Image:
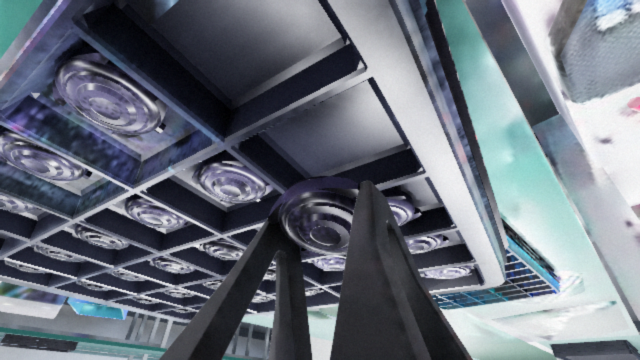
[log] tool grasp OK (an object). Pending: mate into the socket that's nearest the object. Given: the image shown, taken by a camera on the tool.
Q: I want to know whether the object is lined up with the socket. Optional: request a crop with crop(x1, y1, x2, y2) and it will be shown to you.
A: crop(140, 0, 500, 360)
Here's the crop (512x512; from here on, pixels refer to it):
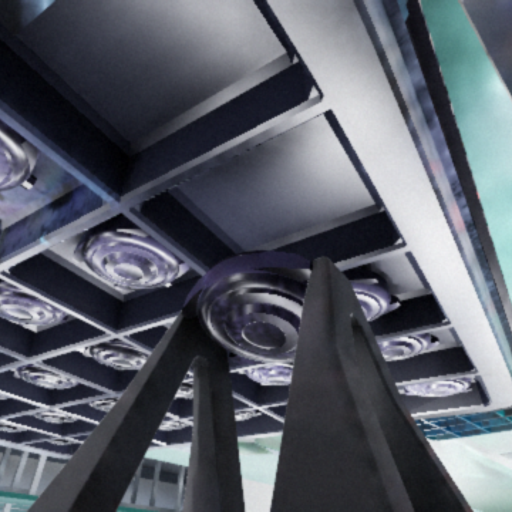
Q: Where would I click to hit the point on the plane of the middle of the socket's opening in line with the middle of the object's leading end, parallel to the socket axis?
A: (271, 228)
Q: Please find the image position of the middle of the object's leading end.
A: (270, 299)
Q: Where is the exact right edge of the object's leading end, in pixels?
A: (341, 307)
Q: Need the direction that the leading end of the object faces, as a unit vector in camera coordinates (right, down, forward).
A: [0.16, -0.68, 0.72]
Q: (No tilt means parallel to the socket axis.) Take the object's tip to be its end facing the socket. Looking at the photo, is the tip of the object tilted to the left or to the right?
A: To the right.
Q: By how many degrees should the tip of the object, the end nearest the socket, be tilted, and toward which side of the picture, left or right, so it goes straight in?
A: 7° to the left
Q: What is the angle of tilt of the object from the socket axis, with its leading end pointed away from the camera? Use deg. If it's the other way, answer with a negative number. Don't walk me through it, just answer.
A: +10
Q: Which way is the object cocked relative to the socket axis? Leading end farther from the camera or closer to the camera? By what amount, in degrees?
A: 10° farther
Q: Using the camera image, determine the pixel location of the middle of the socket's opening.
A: (272, 228)
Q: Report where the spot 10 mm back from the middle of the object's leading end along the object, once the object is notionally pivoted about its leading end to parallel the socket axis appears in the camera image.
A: (269, 331)
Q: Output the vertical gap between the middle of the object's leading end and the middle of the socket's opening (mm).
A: 26.1
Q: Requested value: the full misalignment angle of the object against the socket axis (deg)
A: 12
